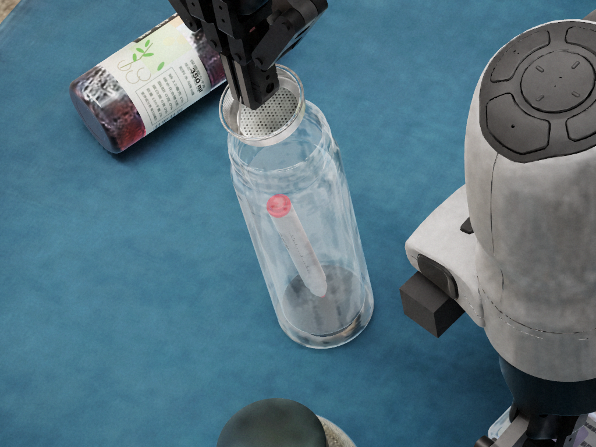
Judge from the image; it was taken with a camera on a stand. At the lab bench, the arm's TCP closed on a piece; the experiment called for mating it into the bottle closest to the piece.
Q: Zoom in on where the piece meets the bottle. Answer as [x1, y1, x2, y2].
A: [190, 0, 390, 200]
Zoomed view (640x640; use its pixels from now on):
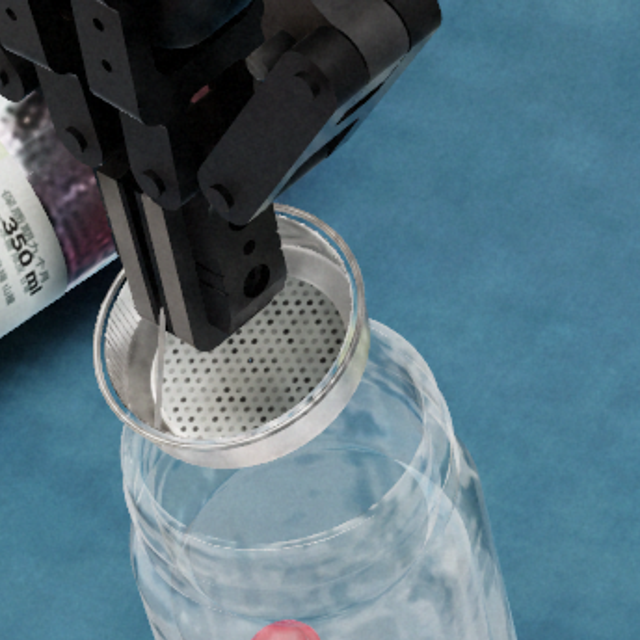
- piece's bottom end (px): [251, 361]
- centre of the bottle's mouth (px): [279, 426]
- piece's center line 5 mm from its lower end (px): [242, 348]
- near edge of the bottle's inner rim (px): [309, 535]
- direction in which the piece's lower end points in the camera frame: [0.30, 0.43, 0.85]
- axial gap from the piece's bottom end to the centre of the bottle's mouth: 13.7 mm
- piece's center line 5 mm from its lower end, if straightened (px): [246, 343]
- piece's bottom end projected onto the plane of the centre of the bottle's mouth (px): [265, 410]
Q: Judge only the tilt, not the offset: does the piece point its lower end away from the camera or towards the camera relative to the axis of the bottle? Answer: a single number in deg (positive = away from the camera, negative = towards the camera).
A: 8
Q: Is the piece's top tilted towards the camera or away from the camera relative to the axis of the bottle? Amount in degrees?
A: towards, 8 degrees
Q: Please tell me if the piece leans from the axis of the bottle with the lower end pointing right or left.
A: right
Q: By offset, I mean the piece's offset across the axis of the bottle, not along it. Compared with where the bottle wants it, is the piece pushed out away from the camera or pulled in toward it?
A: Pushed out
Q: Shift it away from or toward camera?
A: Toward
